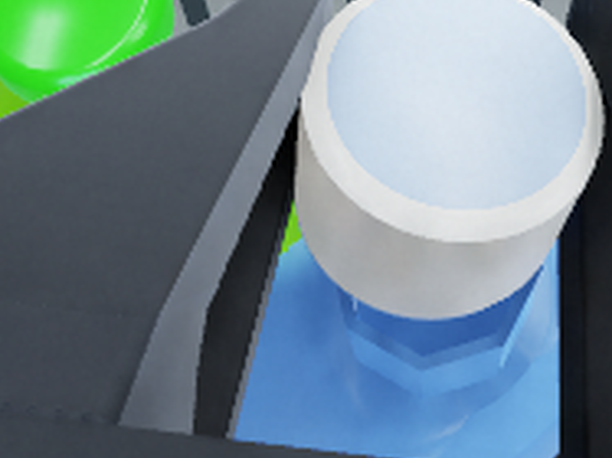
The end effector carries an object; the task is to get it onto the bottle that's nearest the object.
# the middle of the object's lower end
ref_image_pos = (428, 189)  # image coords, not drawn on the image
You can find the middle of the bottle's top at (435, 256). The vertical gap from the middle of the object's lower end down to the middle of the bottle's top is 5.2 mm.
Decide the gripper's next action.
Tilt the object's top 8° left and 8° toward the camera, pivoting on its lower end. Move the object 6 mm toward the camera. Then slide it straight on.
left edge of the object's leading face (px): (293, 185)
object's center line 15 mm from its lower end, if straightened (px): (427, 140)
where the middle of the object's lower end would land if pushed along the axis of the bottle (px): (428, 204)
